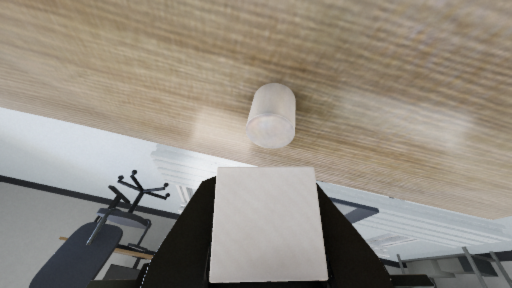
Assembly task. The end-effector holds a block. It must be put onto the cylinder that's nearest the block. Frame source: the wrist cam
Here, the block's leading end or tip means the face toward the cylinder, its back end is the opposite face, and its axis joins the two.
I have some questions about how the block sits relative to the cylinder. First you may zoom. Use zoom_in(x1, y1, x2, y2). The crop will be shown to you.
zoom_in(140, 40, 370, 270)
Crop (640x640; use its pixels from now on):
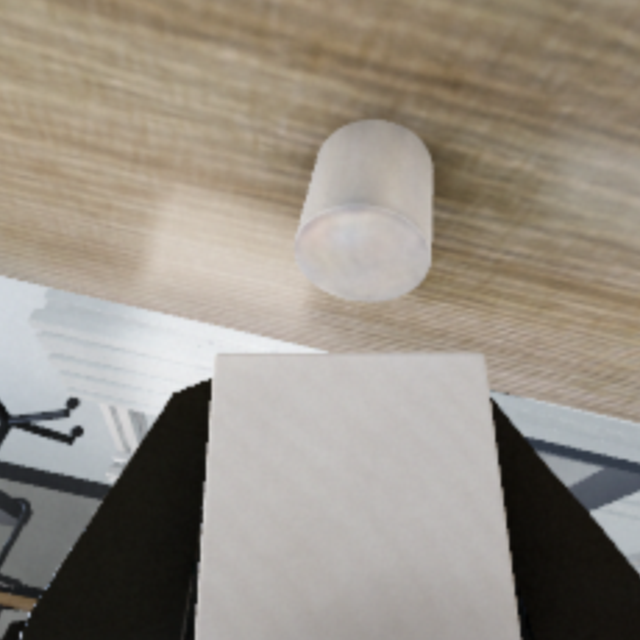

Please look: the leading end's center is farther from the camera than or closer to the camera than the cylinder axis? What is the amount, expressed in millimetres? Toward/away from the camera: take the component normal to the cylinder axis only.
0 mm

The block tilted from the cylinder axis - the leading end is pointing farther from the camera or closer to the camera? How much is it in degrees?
21° closer

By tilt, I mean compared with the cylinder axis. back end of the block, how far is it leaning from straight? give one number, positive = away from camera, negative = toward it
+21°

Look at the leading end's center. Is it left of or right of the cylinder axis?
left

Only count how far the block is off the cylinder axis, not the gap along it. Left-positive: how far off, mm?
2 mm

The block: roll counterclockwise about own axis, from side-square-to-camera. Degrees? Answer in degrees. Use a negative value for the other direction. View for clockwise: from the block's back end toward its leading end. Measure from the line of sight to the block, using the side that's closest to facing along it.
-4

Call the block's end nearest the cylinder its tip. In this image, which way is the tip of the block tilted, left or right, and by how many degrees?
Left, 10 degrees

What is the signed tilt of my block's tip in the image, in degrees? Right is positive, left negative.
-10°

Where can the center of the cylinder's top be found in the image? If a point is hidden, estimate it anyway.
[361, 259]

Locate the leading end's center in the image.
[330, 388]

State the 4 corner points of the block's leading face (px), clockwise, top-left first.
[212, 350], [485, 351], [385, 406], [256, 406]

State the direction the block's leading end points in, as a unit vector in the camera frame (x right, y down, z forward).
[-0.01, -0.95, 0.33]

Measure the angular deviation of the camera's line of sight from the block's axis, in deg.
83

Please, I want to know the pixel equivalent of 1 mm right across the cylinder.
4.8

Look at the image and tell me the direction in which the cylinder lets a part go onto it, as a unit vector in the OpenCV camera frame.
[0.15, -0.76, 0.63]

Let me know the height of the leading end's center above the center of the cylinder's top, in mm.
31

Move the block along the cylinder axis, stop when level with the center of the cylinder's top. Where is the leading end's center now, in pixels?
[351, 257]
